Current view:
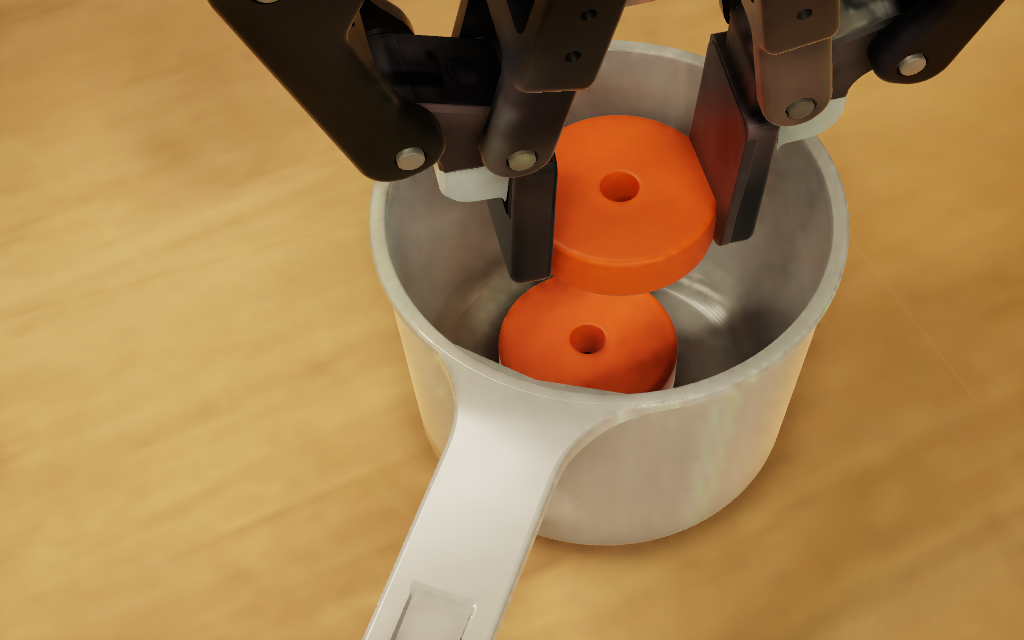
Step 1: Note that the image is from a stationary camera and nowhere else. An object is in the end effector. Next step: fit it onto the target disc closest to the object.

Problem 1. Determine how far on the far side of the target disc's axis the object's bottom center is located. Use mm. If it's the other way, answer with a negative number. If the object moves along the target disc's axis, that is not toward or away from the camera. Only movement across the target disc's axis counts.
+5

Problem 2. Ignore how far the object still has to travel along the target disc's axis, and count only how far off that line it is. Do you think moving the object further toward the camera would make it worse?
No

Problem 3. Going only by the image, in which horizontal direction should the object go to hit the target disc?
Leftward

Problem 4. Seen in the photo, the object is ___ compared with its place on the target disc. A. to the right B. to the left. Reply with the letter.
A

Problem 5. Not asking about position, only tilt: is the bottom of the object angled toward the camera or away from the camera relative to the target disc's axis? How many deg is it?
0°
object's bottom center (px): x=617, y=220
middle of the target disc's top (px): x=588, y=341
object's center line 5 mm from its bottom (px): x=618, y=203
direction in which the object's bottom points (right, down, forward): [0.01, 0.59, 0.81]
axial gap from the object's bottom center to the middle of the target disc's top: 33 mm
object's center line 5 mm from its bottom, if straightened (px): x=618, y=203
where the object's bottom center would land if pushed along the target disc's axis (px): x=612, y=323
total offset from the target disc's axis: 7 mm
